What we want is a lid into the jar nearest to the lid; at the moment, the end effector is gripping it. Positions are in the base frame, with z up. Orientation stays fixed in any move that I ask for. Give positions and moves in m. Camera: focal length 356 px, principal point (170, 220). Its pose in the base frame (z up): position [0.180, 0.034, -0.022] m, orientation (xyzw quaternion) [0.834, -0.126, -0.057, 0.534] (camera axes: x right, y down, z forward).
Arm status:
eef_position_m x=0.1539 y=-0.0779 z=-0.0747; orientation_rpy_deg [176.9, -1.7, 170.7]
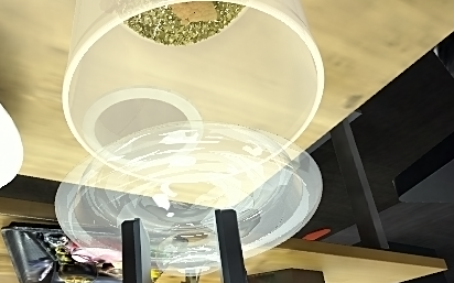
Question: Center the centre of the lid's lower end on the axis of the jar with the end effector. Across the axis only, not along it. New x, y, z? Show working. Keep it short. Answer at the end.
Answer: Now at x=0.1539 y=-0.0779 z=-0.0747
Move by x=0.0073 y=0.0166 z=0.0000
x: 0.1539 + 0.0073 = 0.1612
y: -0.0779 + 0.0166 = -0.0613
z: -0.0747 + 0.0000 = -0.0747
Answer: x=0.1612 y=-0.0613 z=-0.0747
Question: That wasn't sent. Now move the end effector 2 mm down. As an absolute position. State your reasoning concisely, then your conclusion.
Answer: Now at x=0.1539 y=-0.0779 z=-0.0747
Move by x=0.0000 y=0.0000 z=-0.0020
x: 0.1539 + 0.0000 = 0.1539
y: -0.0779 + 0.0000 = -0.0779
z: -0.0747 - 0.0020 = -0.0767
Answer: x=0.1539 y=-0.0779 z=-0.0767
